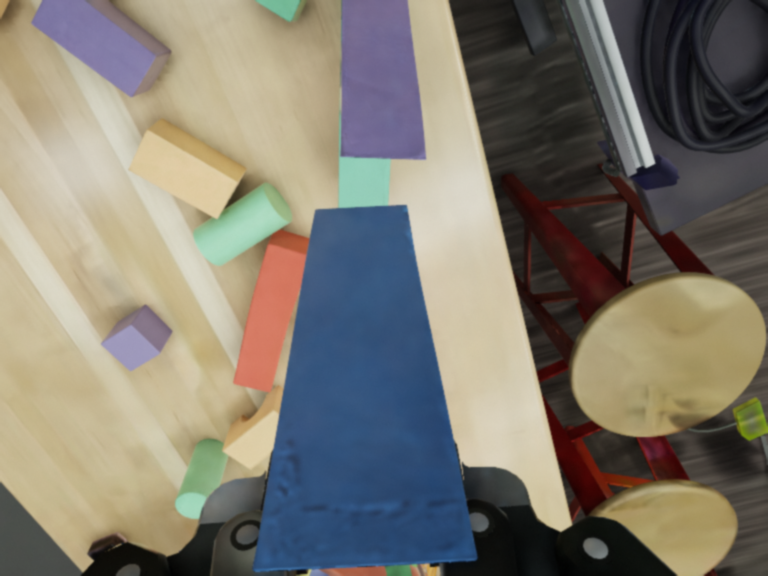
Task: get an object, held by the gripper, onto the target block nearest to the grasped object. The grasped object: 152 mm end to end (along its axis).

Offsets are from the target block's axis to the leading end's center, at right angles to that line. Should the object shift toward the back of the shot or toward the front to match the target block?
Toward the front
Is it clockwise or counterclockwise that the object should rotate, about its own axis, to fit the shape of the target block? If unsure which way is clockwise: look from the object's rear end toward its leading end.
clockwise
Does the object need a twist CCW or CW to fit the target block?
It needs a 4° twist CW.
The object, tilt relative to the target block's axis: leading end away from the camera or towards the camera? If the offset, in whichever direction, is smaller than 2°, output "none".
none
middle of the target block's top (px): (364, 158)
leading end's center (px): (365, 288)
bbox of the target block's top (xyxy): [337, 93, 394, 216]
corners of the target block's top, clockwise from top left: (338, 93), (394, 96), (388, 216), (337, 214)
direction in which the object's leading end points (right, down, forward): [-0.03, -0.48, 0.87]
